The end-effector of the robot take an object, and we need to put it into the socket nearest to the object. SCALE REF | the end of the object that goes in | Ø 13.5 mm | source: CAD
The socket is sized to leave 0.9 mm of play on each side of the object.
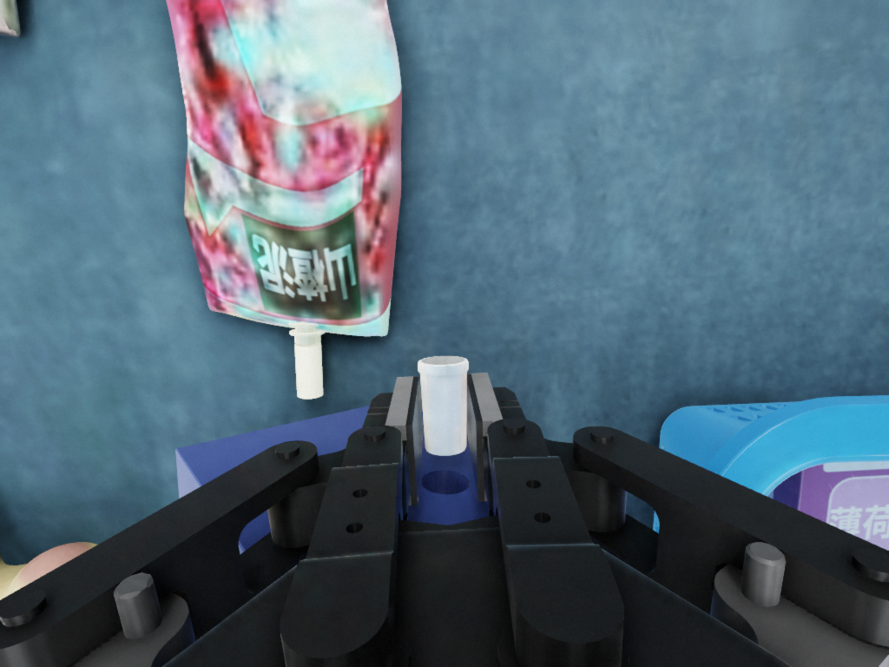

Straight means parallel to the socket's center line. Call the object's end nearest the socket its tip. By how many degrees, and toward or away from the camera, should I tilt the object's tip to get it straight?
3.6 degrees, away from the camera.
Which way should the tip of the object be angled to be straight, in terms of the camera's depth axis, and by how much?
Away from the camera, 3.6°
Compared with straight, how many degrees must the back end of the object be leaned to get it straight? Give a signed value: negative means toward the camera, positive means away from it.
-3.6°
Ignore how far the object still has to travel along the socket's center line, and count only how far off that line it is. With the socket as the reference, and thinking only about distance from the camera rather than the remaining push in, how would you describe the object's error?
Closer to the camera than the target
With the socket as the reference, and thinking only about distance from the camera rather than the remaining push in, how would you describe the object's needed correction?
Further from the camera
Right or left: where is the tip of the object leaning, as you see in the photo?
right
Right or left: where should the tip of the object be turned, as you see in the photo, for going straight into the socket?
left
